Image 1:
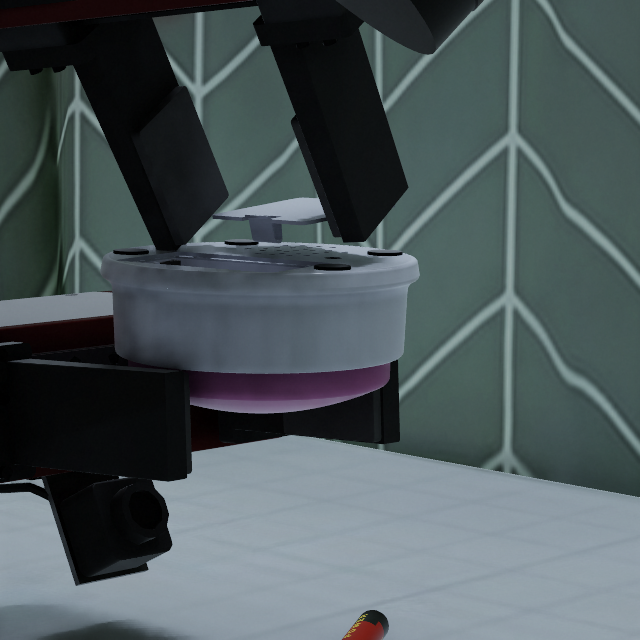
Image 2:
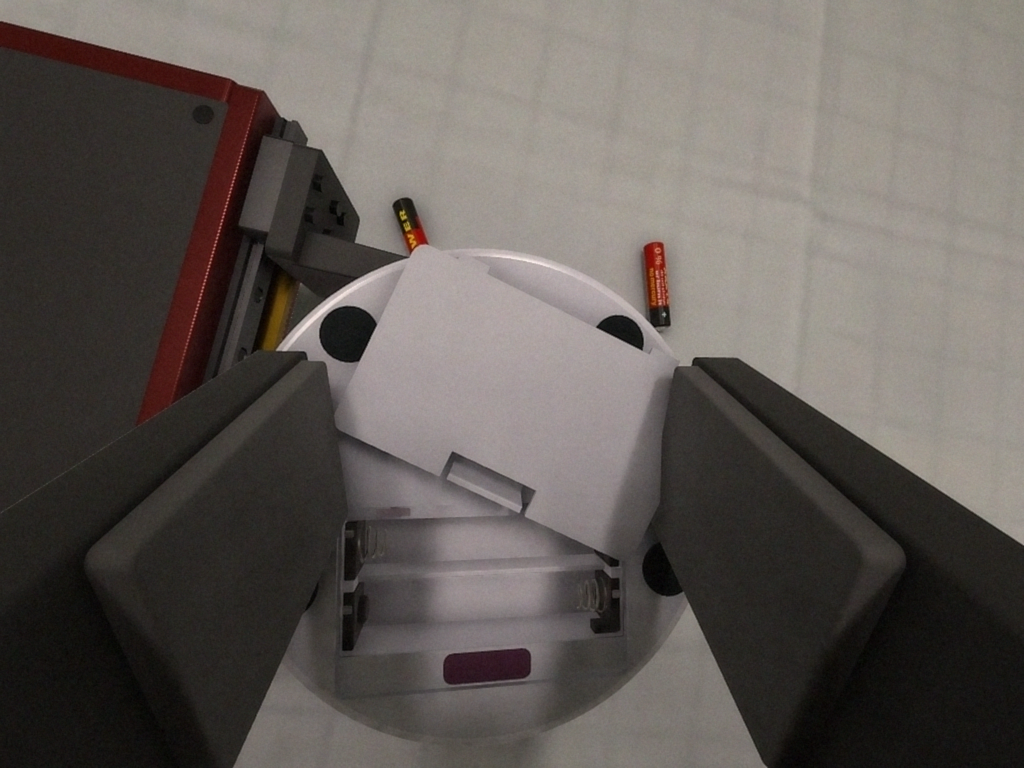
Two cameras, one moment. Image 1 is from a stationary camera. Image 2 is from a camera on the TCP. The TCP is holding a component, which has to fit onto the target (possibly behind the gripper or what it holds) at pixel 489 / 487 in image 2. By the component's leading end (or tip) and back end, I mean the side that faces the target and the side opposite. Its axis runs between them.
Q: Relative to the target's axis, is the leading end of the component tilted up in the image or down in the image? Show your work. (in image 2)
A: Leading end at [490, 468]
10 mm back along its center line: [490, 483]
If it were straight, that would be at [498, 476]
The difference has a component of 7.2 px down in the image
At about 7.02 px/mm, that's 7.2 / 7.02 = 1.0 mm
Its back end leans asin(1.0 / 10) = 6° that way, so its leading end points up in the image
Answer: up

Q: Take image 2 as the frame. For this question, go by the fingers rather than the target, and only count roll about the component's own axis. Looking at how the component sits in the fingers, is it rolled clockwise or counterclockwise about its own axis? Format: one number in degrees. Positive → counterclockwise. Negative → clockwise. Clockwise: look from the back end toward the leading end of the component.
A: -25

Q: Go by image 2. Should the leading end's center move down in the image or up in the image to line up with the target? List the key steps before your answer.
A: Leading end at [490, 468], target at [489, 487]
Gap along the axis ≈ 3.6 mm
Pushed straight on, it lands at [488, 466]
Its miss has a component of 21.5 px up in the image
Scale that way ≈ 5.81 px/mm
Offset = 21.5 / 5.81 = 3.7 mm
Answer: down

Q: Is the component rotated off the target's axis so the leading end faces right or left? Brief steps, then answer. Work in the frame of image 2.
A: Leading end at [490, 468]
10 mm back along its center line: [490, 483]
If it were straight, that would be at [498, 476]
The difference has a component of 7.3 px left
At about 6.89 px/mm, that's 7.3 / 6.89 = 1.1 mm
Its back end leans asin(1.1 / 10) = 6° that way, so its leading end points right
Answer: right

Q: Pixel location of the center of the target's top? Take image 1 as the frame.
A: [260, 256]

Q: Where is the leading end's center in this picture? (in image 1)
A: [267, 242]

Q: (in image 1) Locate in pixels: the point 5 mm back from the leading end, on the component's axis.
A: [265, 224]

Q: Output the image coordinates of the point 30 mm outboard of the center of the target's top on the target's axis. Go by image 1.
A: [262, 146]

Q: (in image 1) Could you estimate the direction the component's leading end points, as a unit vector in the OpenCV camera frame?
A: [0.12, 0.98, 0.16]

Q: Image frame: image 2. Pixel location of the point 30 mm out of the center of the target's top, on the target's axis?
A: [519, 531]

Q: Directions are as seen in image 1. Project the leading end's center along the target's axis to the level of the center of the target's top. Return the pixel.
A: [267, 255]
